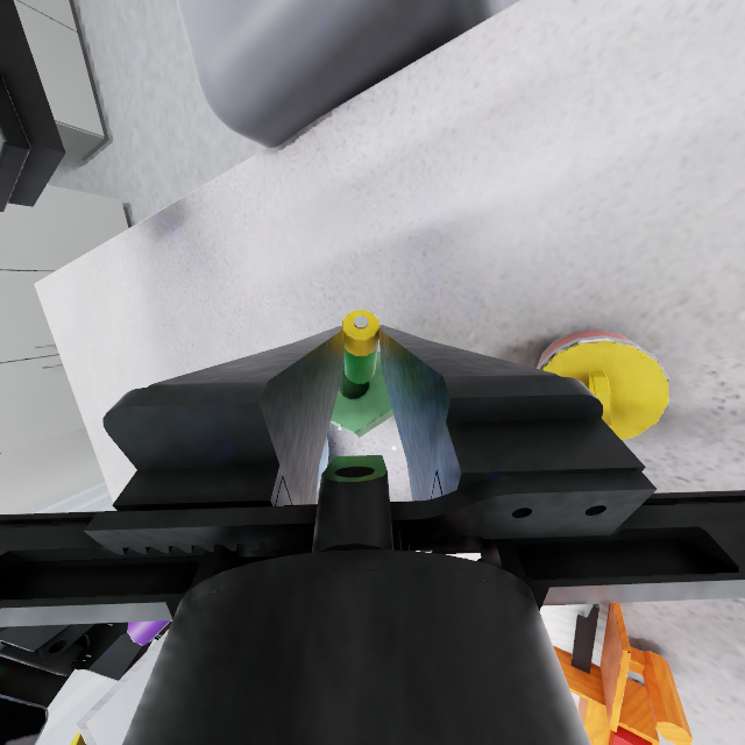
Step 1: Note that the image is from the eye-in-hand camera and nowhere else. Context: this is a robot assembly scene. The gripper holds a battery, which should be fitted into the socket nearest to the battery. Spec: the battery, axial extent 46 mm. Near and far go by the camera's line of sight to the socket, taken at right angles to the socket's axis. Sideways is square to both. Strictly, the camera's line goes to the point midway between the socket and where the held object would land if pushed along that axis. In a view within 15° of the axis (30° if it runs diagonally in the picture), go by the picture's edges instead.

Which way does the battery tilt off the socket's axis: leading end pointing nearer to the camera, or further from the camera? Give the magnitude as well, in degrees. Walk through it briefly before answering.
Leading end at [359, 371]
30 mm back along its center line: [360, 342]
If it were straight, that would be at [352, 350]
The difference has a component of 5.6 px further from the camera
At about 1.96 px/mm, that's 5.6 / 1.96 = 2.9 mm
Its rear end leans asin(2.9 / 30) = 6° that way, so its leading end points nearer to the camera
Answer: Nearer, 6 degrees

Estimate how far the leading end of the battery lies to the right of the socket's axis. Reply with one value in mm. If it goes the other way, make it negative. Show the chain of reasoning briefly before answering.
Leading end at [359, 371], socket at [353, 383]
Gap along the axis ≈ 18.4 mm
Pushed straight in, it lands at [363, 380]
Its miss has a component of 10.0 px to the right
Scale that way ≈ 1.62 px/mm
Offset = 10.0 / 1.62 = 6.2 mm
Answer: +6.2

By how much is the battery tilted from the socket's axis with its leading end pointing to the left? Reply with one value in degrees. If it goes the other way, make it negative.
+9

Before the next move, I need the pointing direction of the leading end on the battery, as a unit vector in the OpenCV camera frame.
[-0.05, 0.45, 0.89]
